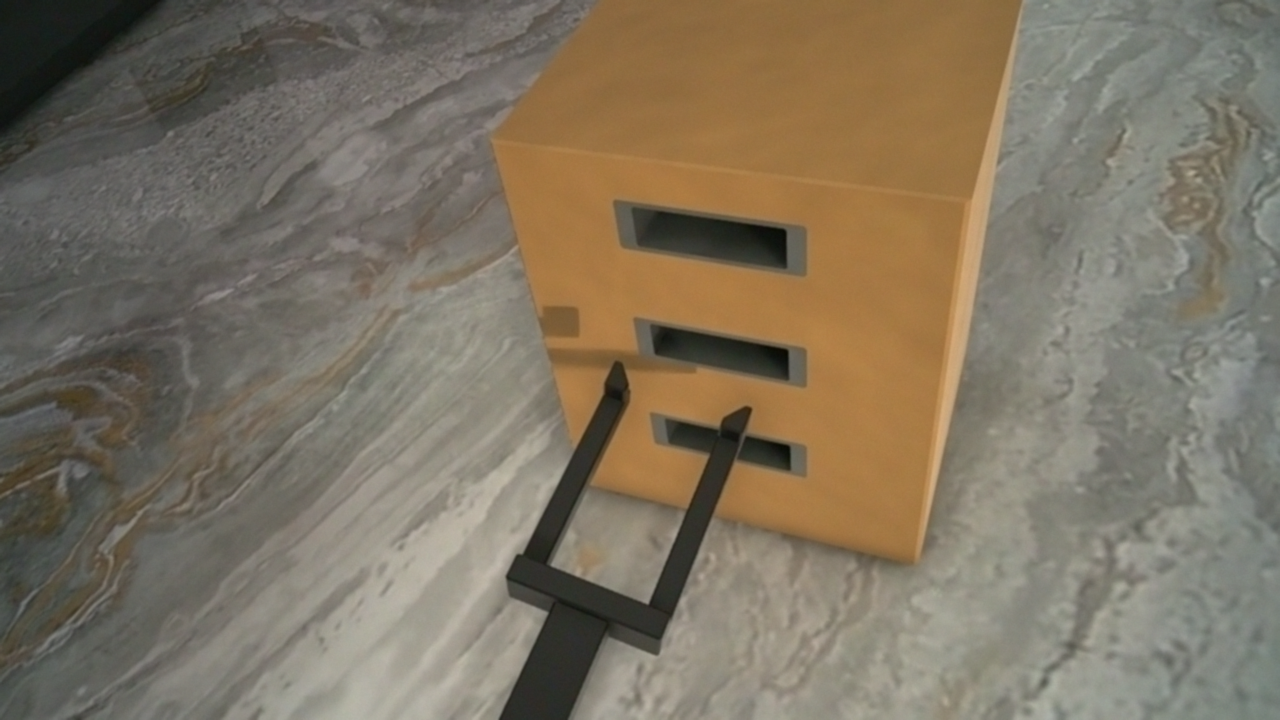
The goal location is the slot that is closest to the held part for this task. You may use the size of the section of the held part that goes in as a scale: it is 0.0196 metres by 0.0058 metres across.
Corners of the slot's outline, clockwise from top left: (649, 323), (788, 348), (789, 381), (654, 355)
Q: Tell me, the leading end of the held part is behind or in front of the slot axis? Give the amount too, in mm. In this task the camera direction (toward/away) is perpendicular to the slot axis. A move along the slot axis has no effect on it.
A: 0.0 mm
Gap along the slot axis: 9.5 mm
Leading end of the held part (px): (682, 394)
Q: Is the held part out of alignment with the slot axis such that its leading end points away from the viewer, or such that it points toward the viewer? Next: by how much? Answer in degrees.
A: 5 deg toward
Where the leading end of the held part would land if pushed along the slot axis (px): (704, 345)
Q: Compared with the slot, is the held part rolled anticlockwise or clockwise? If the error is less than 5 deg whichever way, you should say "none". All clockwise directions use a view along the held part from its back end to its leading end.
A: Clockwise
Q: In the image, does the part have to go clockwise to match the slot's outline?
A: No.
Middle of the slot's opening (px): (718, 352)
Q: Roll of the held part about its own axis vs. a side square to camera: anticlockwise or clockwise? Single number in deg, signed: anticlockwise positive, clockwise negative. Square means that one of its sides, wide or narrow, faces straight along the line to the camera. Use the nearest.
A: 9
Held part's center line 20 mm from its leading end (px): (626, 517)
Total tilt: 5 deg
